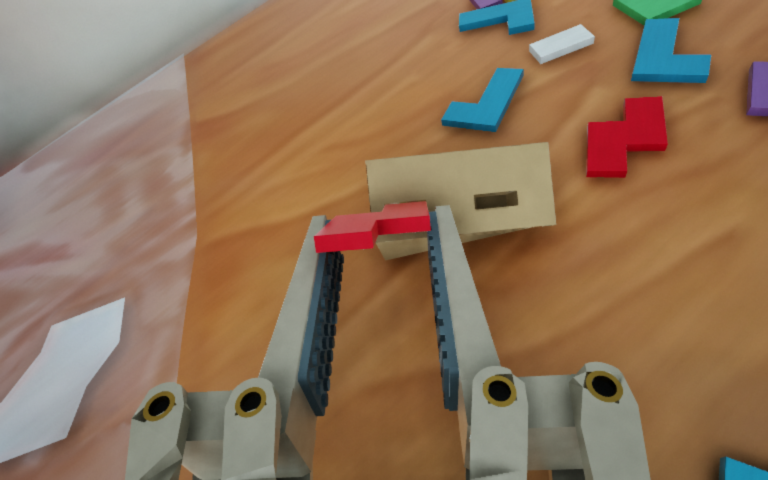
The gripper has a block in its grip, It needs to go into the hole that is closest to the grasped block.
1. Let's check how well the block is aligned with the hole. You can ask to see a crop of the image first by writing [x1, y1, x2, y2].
[370, 140, 480, 250]
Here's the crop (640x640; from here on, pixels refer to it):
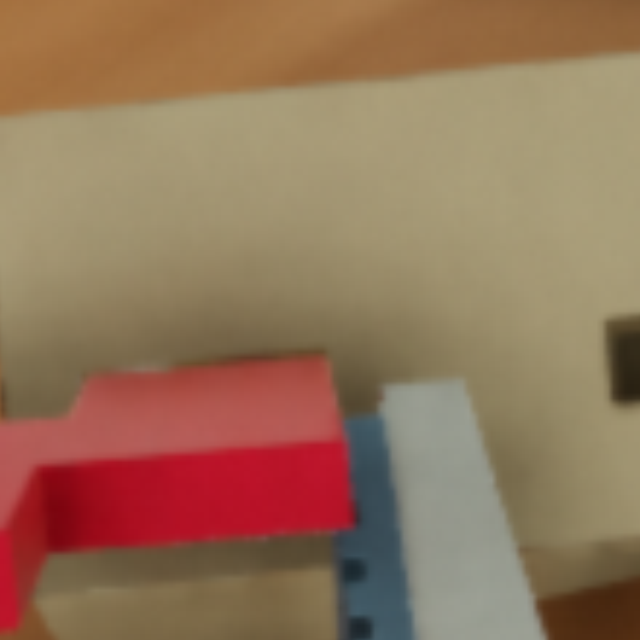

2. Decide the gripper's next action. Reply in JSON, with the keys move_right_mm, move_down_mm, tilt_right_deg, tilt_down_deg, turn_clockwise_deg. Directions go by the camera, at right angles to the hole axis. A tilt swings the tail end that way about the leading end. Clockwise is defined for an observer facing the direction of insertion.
{"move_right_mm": -0.1, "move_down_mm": -0.1, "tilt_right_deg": 4, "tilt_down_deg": -13, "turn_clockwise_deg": -1}
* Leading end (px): [208, 402]
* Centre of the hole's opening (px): [205, 402]
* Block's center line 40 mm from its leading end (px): [194, 543]
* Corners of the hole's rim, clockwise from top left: [75, 371], [326, 346], [335, 433], [84, 459]
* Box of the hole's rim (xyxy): [75, 346, 335, 459]

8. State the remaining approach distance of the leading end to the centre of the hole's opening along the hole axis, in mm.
Unclear when looking along the axis: about 0 to 13 mm. A look from the side would settle it.
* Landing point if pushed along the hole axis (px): [206, 404]
